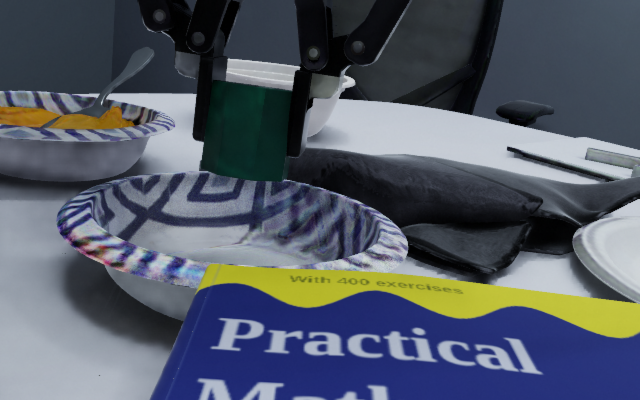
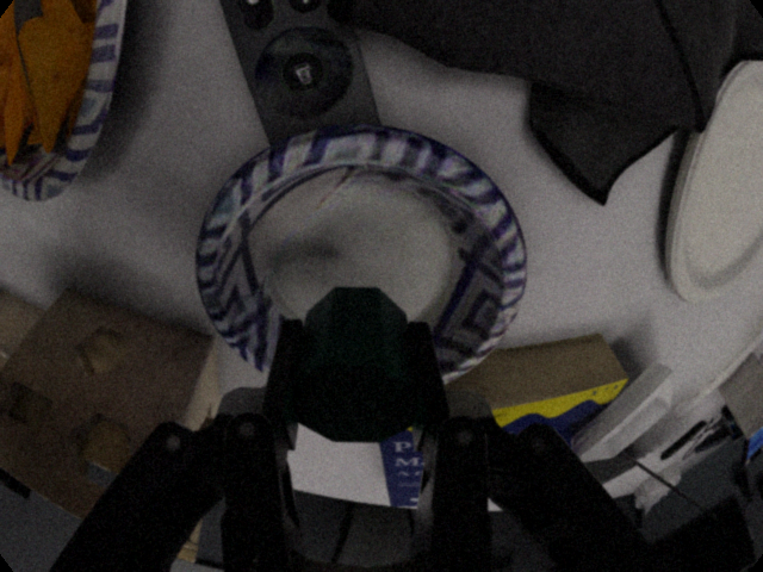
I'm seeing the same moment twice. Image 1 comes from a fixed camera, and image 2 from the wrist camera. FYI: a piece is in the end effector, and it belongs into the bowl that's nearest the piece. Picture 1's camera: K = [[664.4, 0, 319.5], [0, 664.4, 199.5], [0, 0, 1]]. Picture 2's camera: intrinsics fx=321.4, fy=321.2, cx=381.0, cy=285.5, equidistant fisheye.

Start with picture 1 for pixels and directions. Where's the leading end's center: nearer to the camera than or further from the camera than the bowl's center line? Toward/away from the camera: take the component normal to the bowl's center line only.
further
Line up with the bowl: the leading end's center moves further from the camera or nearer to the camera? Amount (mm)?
nearer, 6 mm
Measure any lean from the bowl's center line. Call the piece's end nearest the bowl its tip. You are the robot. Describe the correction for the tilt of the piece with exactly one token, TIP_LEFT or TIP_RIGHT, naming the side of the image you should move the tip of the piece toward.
TIP_RIGHT
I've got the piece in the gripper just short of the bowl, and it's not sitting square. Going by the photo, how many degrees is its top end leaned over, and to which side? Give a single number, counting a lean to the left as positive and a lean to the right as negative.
-1.7°
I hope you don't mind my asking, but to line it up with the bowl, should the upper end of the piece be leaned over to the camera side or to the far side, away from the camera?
Camera side
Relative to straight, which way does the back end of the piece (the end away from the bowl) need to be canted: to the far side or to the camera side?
Camera side
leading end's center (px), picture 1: [244, 173]
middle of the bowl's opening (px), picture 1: [240, 211]
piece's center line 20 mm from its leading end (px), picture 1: [250, 129]
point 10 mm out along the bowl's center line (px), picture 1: [242, 190]
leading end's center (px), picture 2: [356, 328]
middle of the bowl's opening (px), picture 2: [359, 312]
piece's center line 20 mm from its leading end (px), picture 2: [355, 364]
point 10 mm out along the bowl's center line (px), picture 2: [359, 328]
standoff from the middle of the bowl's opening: 16 mm
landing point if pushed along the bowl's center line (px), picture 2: [357, 301]
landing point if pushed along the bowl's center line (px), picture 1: [241, 207]
